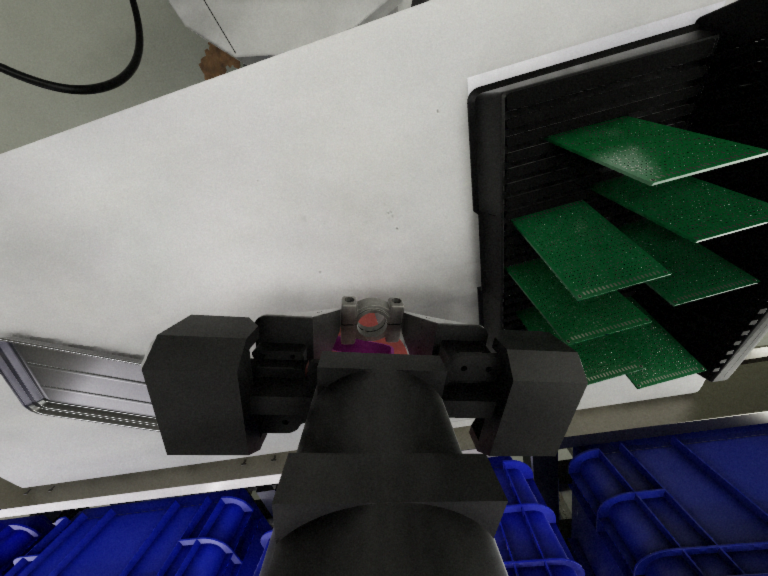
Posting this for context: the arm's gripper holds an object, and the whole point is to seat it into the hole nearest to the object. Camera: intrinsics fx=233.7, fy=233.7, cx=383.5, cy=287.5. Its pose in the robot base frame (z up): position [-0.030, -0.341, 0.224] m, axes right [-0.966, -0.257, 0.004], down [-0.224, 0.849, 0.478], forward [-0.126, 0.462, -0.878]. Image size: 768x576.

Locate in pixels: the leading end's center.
(369, 339)

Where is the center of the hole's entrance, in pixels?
(363, 347)

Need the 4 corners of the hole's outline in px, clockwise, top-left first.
(335, 335), (390, 345), (391, 360), (332, 349)

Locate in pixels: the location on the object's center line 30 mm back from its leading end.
(372, 309)

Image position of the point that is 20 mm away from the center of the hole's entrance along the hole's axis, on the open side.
(368, 330)

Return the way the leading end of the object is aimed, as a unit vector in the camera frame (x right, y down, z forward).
[-0.10, 0.88, 0.46]

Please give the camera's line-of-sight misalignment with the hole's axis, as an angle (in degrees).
47°

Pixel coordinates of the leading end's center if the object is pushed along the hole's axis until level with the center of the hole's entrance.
(365, 352)

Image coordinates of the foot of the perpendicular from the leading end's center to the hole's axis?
(366, 334)

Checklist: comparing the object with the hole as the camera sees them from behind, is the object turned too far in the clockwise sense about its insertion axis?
No

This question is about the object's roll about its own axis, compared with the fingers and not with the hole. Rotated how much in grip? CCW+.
+7°

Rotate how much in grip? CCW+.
-7°

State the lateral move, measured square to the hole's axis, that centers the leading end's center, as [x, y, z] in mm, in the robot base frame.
[2.5, 0.0, -5.6]

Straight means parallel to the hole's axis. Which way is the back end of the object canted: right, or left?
It's canted left.

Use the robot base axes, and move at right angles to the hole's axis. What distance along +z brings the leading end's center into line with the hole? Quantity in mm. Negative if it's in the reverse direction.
-5.6

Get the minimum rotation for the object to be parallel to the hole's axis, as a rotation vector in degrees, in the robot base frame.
[-1, 0, -9]

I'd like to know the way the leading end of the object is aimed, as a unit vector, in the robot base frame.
[-0.16, 0.99, 0.02]

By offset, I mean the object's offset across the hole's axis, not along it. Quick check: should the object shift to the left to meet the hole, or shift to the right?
It should shift to the left.

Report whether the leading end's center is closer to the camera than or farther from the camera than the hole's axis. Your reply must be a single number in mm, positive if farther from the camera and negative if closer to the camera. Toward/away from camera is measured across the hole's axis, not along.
-5.2

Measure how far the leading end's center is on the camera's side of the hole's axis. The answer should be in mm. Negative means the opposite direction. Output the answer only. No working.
5.2

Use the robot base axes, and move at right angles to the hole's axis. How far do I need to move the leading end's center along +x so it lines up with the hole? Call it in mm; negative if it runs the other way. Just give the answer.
2.5
